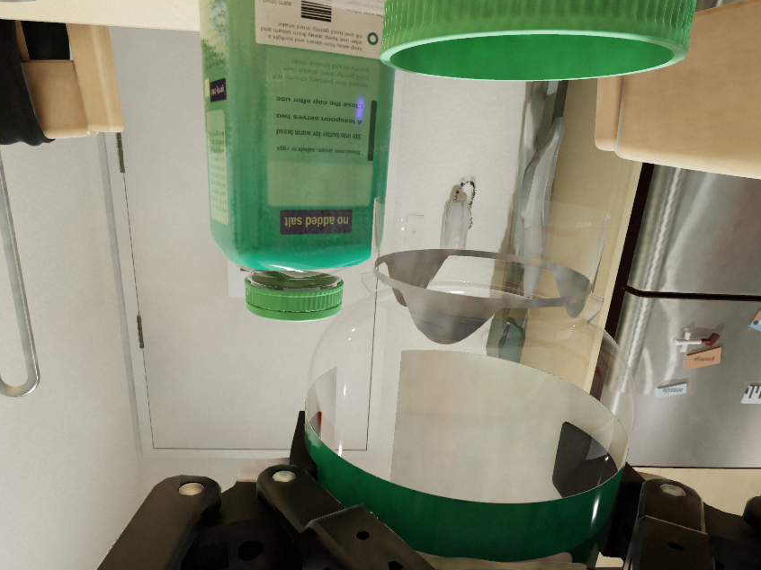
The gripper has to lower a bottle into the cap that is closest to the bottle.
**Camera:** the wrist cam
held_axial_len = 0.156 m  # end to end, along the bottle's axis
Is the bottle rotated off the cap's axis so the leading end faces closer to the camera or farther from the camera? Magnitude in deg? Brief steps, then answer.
If it were straight, the bottle would be seen about 94° from end-on
It's seen about 96° from end-on
Its tail end leans 96 - 94 = 2° farther from the camera, so its leading end points closer to the camera
Answer: Closer, 2°

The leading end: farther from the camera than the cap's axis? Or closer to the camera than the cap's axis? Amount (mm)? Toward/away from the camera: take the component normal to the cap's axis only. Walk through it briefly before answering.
Leading end at (487, 204), cap at (522, 59)
Gap along the axis ≈ 28.9 mm
Pushed straight in, it lands at (507, 56)
Its miss has a component of 3.2 px closer to the camera
Scale that way ≈ 0.82 px/mm
Offset = 3.2 / 0.82 = 3.9 mm
Answer: Closer, 3.9 mm

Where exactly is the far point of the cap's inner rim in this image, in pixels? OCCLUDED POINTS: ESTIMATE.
(519, 77)

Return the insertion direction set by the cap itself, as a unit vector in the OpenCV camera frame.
[0.04, -0.93, -0.38]

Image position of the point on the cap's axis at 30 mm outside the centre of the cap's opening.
(501, 209)

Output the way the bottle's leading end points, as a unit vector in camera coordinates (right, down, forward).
[0.04, -0.92, -0.40]

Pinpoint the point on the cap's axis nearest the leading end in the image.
(502, 204)

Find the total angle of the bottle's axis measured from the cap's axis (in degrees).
1°
